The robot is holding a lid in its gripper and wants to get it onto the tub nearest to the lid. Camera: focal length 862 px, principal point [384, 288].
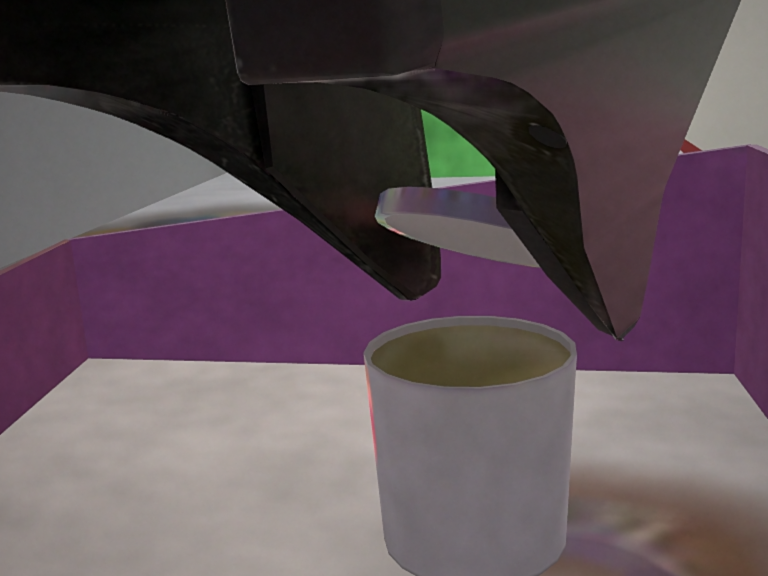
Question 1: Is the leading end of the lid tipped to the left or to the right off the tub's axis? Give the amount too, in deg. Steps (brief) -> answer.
Leading end at [486, 242]
10 mm back along its center line: [496, 196]
If it were straight, that would be at [485, 195]
The difference has a component of 11.3 px to the right
At about 4.84 px/mm, that's 11.3 / 4.84 = 2.3 mm
Its rear end leans asin(2.3 / 10) = 13° that way, so its leading end points to the left
Final answer: Left, 13°
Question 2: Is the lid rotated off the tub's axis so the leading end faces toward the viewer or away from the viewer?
Toward
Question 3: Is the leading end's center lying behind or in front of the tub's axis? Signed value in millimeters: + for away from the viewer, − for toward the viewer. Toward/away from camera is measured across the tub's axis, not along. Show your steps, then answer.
Leading end at [486, 242], tub at [469, 347]
Gap along the axis ≈ 20.6 mm
Pushed straight on, it lands at [488, 335]
Its miss has a component of 11.8 px away from the viewer
Scale that way ≈ 1.58 px/mm
Offset = 11.8 / 1.58 = 7.5 mm
Final answer: 7.5
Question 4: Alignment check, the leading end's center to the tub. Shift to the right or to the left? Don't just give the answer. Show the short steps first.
Leading end at [486, 242], tub at [469, 347]
Gap along the axis ≈ 20.6 mm
Pushed straight on, it lands at [488, 335]
Its miss has a component of 19.5 px to the right
Scale that way ≈ 4.75 px/mm
Offset = 19.5 / 4.75 = 4.1 mm
Final answer: Left
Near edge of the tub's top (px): [469, 373]
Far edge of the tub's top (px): [469, 326]
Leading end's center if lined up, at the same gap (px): [466, 251]
